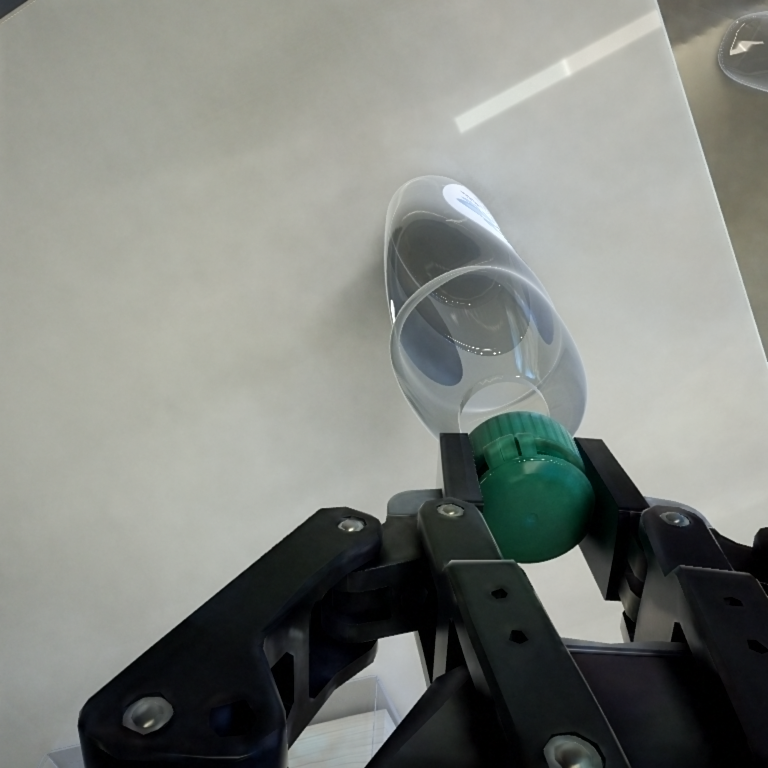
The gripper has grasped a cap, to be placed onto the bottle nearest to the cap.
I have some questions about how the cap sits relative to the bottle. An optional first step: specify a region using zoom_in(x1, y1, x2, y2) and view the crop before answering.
zoom_in(360, 280, 640, 560)
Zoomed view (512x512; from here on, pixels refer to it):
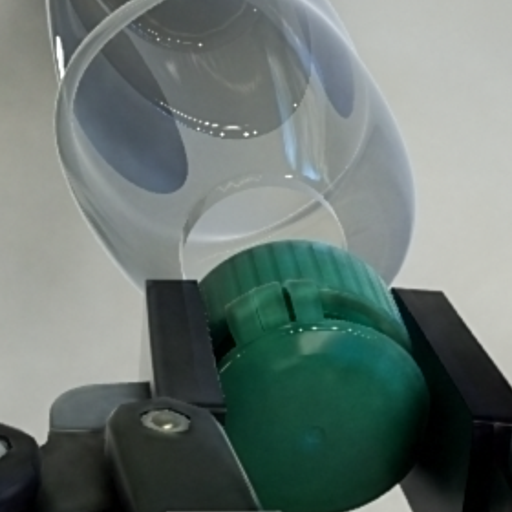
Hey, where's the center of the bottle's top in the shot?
[260, 247]
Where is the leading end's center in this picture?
[286, 336]
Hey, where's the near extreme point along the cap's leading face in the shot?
[258, 243]
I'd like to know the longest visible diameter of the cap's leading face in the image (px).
223 px
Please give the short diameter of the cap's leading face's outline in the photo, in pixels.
186 px
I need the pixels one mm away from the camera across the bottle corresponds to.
6.1
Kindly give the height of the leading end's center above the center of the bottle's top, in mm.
14 mm
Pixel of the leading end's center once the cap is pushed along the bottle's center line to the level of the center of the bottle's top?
[270, 284]
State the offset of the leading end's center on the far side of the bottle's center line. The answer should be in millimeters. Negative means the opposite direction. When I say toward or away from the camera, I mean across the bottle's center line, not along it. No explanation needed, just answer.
6
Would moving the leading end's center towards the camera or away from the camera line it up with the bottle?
towards
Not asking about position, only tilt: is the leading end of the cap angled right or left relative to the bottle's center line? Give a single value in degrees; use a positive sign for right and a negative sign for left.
0
